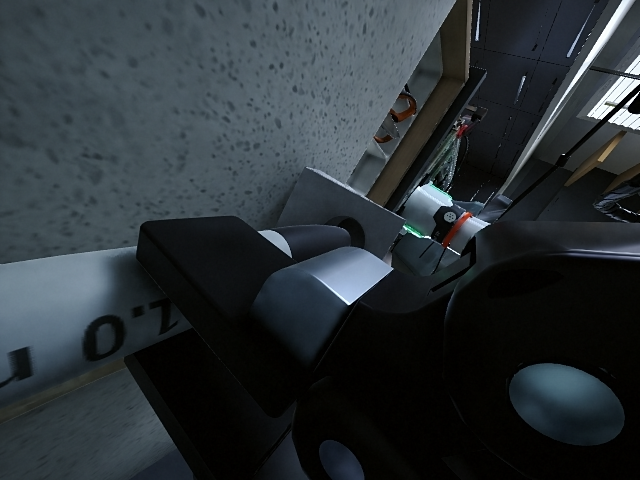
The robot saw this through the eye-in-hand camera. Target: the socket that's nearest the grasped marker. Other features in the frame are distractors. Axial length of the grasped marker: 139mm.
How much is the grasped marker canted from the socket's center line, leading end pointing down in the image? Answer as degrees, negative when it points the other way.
-4
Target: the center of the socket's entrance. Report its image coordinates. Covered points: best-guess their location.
x=340, y=241
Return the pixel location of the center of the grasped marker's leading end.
x=339, y=241
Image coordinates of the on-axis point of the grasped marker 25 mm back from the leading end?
x=312, y=249
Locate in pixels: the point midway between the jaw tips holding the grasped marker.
x=182, y=283
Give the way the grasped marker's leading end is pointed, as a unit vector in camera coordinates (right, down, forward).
[0.52, -0.13, 0.84]
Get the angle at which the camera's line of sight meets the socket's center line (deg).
13
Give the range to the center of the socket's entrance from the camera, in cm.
12.8 cm
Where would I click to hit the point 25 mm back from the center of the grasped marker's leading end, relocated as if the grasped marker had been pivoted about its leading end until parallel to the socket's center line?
x=326, y=245
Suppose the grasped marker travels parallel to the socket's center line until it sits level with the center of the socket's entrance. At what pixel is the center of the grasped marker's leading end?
x=340, y=240
